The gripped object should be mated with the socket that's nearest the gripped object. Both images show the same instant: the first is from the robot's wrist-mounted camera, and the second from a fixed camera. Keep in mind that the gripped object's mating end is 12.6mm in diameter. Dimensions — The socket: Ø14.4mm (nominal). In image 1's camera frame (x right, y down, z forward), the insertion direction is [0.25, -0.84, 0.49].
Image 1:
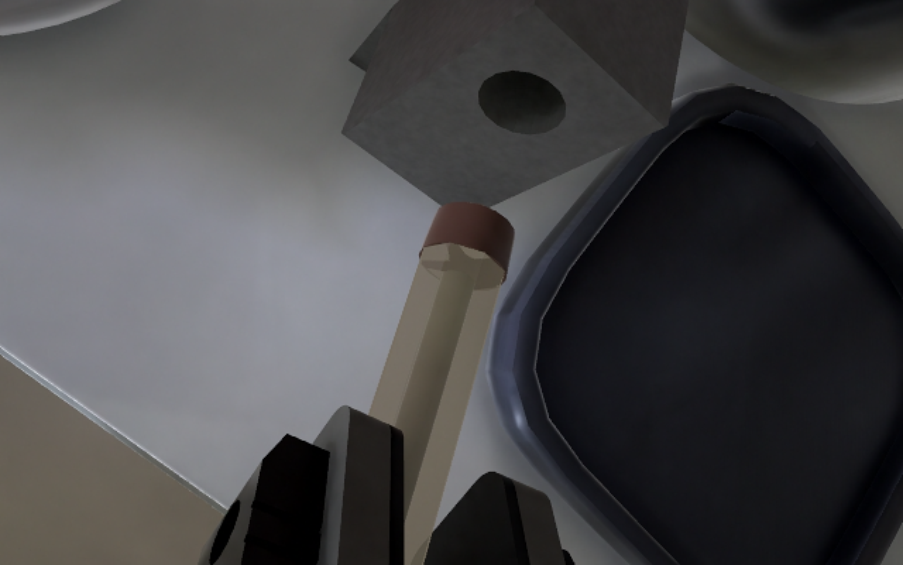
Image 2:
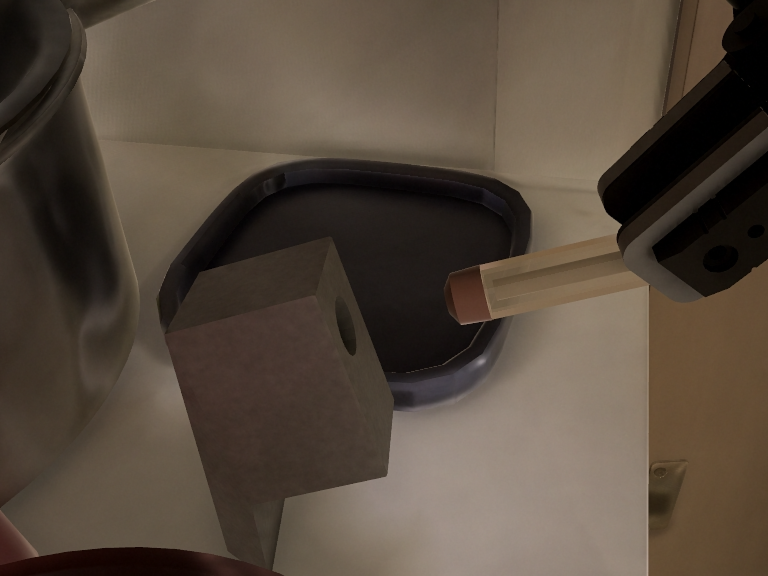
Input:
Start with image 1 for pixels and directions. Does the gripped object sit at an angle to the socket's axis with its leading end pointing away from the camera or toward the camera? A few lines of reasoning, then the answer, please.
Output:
If it were straight, the gripped object would be seen about 56° from end-on
It's seen about 58° from end-on
Its back end leans 58 - 56 = 2° away from the camera, so its leading end points toward the camera
Answer: toward

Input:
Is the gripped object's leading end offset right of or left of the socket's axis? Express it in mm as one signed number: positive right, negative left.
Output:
-1.7

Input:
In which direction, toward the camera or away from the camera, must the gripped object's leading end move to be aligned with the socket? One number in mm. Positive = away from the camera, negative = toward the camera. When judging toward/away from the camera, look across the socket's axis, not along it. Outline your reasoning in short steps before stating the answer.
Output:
Image 1: leading end at (478, 215), socket at (521, 104)
Image 2: leading end at (447, 300), socket at (346, 325)
Let g be the gap along the axis, d the offset away from image 1's camera, and s the offset to the right in image 1
s ≈ -1.7 mm
In image 1 it looks 16.8 mm out along the axis: 0.74 g + 0.67 d + 0.01 s = 16.8
In image 2 it looks 23.4 mm out along the axis: 0.97 g + 0.22 d + 0.12 s = 23.4
Solving: g = 24.9 mm, d = -2.4 mm
Answer: +2.4
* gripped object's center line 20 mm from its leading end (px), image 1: (441, 336)
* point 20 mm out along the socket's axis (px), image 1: (494, 201)
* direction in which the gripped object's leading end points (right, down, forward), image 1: [0.26, -0.85, 0.46]
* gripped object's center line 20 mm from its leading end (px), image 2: (534, 281)
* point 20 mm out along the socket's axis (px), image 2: (427, 305)
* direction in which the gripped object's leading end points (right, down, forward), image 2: [-0.96, 0.22, 0.17]
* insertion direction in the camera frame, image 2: [-0.95, 0.25, 0.20]
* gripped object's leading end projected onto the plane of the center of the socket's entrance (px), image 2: (342, 327)
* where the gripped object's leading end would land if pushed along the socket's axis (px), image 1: (514, 89)
